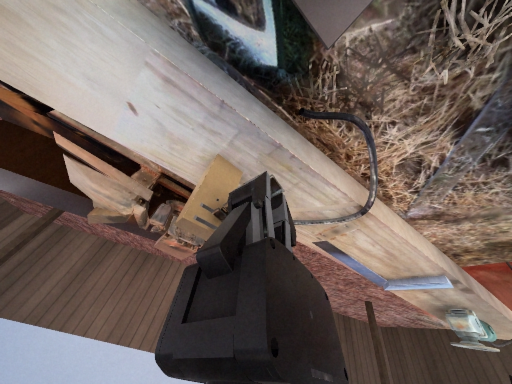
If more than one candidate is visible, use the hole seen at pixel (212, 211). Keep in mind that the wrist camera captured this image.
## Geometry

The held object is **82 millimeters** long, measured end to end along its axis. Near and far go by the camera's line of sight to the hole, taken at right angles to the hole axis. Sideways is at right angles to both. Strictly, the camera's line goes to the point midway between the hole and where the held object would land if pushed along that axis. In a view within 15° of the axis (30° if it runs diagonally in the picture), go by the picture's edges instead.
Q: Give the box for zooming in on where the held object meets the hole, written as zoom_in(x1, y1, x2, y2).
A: zoom_in(180, 160, 290, 270)
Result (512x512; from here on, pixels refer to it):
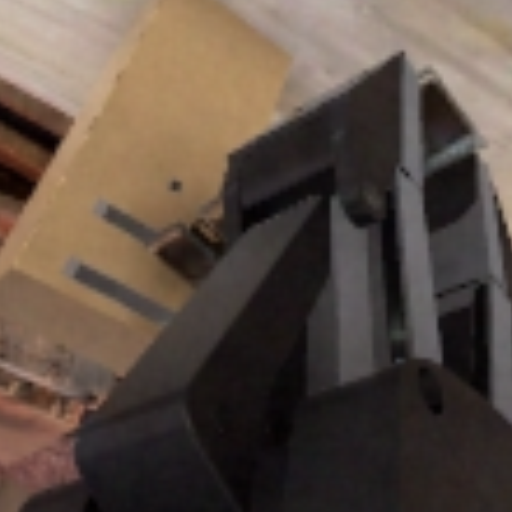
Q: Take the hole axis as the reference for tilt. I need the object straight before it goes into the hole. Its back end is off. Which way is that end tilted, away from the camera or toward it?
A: Away from the camera.
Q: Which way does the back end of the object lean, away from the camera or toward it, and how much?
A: Away from the camera, 23 degrees.
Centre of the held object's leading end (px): (181, 274)
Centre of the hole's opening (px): (153, 238)
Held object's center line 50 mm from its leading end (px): (344, 178)
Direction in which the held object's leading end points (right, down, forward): [-0.82, 0.49, 0.29]
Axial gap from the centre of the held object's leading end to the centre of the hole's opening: 3.5 mm
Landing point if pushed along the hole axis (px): (174, 279)
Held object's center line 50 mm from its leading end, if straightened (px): (302, 203)
